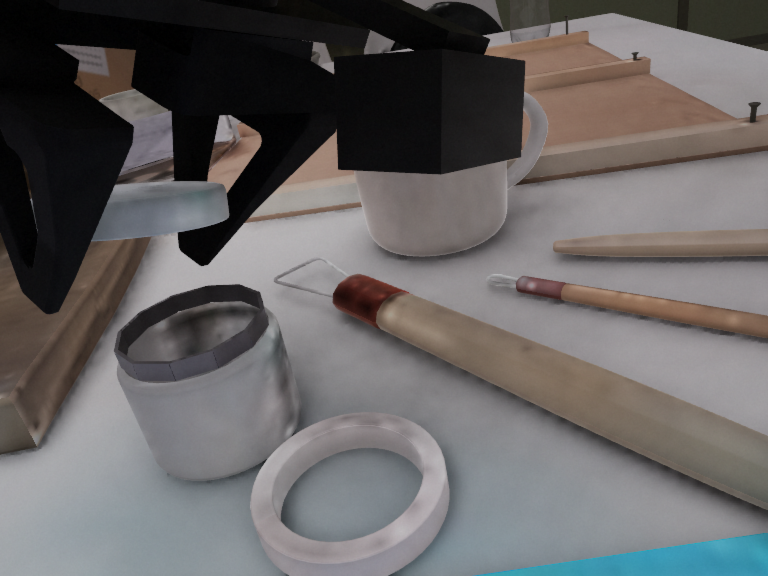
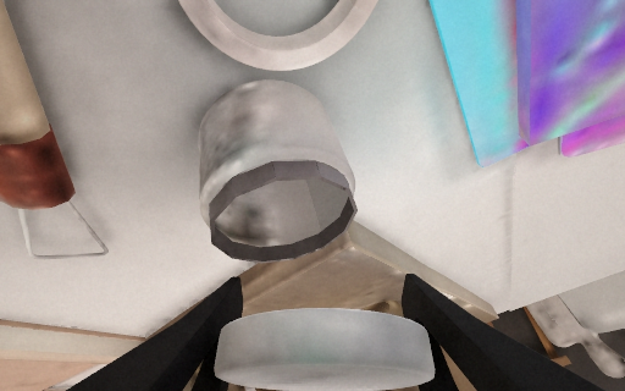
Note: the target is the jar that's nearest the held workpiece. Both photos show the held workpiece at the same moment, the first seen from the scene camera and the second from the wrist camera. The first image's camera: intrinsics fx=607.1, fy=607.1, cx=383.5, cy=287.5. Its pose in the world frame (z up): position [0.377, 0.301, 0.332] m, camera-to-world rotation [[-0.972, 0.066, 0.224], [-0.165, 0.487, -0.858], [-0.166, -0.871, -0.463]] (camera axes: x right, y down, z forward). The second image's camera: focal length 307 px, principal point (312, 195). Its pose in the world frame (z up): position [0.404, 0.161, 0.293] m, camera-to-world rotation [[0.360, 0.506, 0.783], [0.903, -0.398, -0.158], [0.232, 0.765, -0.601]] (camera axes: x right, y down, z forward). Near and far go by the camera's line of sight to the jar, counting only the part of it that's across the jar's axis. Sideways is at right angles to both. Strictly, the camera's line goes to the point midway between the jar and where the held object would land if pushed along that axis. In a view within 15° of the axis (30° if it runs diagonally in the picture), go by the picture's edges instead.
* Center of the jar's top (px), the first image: (190, 320)
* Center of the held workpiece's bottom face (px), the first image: (135, 223)
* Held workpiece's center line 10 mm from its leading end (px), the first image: (130, 193)
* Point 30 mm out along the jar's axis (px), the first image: (162, 245)
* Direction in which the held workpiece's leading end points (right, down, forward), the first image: [0.05, 0.96, 0.27]
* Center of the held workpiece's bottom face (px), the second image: (323, 339)
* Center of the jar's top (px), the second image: (286, 226)
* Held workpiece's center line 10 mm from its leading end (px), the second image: (323, 378)
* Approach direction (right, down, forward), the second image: [-0.23, -0.76, 0.60]
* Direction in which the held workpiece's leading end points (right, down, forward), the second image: [0.01, -0.79, 0.61]
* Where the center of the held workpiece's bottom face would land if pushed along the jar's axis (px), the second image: (296, 231)
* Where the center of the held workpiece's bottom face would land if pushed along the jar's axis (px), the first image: (174, 323)
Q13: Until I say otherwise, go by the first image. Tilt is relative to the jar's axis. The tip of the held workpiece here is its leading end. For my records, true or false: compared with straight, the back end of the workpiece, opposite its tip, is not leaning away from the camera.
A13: False
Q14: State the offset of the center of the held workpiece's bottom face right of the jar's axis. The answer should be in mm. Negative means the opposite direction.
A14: -5.7
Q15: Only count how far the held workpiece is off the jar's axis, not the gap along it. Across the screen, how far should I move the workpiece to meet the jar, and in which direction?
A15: 5.7 mm to the right
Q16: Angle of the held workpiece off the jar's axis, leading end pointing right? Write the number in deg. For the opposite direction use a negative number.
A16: -11.4
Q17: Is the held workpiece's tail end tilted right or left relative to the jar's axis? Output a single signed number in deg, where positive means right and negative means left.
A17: 11.4
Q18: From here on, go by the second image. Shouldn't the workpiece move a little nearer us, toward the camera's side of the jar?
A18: Yes
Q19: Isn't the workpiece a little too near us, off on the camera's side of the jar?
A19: No
